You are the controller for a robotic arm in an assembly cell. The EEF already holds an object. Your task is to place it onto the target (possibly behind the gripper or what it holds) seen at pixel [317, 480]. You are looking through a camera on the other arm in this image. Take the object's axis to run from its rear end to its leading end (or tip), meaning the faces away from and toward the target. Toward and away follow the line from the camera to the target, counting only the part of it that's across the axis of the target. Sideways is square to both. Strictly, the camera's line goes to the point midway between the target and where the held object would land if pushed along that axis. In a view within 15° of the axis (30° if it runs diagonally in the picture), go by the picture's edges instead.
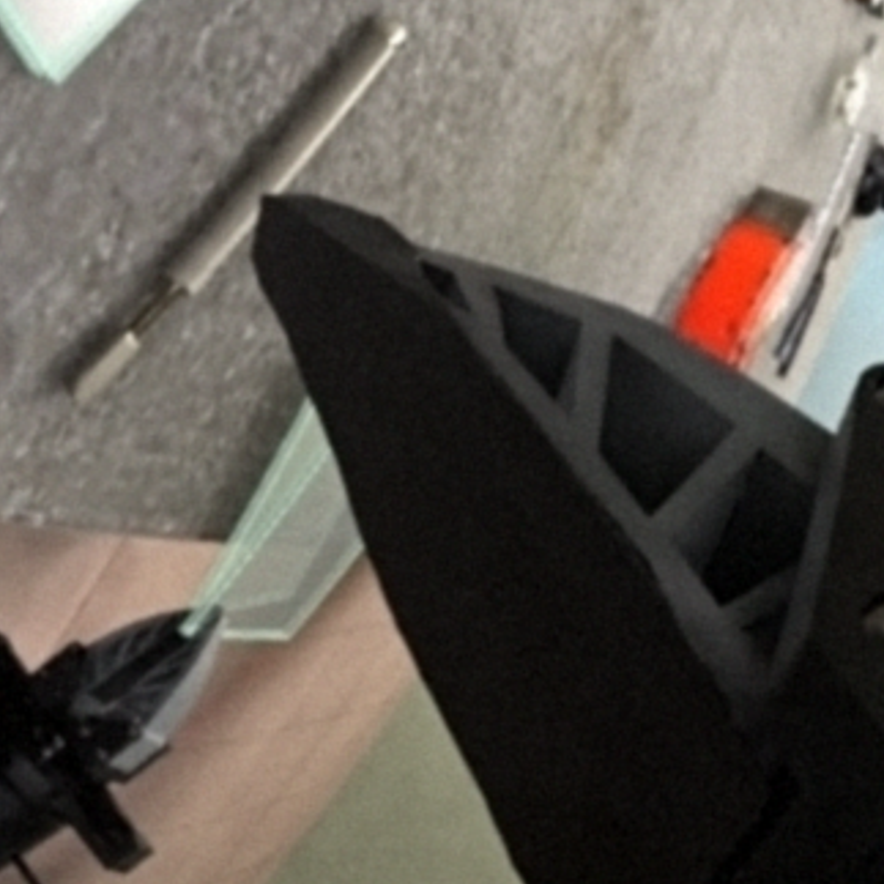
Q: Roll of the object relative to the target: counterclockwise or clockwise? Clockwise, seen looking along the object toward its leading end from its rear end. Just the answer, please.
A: clockwise
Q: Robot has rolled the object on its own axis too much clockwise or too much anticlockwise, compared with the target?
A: clockwise
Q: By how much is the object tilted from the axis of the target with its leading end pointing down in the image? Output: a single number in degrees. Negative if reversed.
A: -9
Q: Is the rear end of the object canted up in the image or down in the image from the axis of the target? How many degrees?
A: down, 9°
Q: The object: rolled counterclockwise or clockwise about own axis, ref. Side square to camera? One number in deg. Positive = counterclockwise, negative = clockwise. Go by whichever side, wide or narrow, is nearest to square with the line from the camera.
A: 19
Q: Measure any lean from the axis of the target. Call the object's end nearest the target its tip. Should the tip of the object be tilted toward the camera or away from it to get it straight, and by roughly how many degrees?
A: Toward the camera, 5°
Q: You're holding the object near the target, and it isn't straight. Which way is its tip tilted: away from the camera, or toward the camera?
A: away
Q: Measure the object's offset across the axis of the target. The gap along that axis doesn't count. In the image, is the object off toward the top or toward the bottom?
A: Bottom
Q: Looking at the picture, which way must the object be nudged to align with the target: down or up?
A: Up
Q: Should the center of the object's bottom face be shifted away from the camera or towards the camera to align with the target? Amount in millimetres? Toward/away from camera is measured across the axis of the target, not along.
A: Can't tell exactly from this view: probably between 5.0 mm towards and 9.0 mm away. I'd look again from closer, or from another side.
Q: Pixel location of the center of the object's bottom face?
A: (328, 513)
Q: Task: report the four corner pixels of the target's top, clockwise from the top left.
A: (348, 333), (428, 344), (288, 602), (192, 617)
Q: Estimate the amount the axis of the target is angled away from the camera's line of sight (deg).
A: 65°
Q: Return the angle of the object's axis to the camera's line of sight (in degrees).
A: 63°
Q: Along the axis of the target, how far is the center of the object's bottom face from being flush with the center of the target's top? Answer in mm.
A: 17.6 mm
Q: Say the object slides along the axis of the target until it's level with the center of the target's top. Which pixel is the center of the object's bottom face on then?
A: (301, 495)
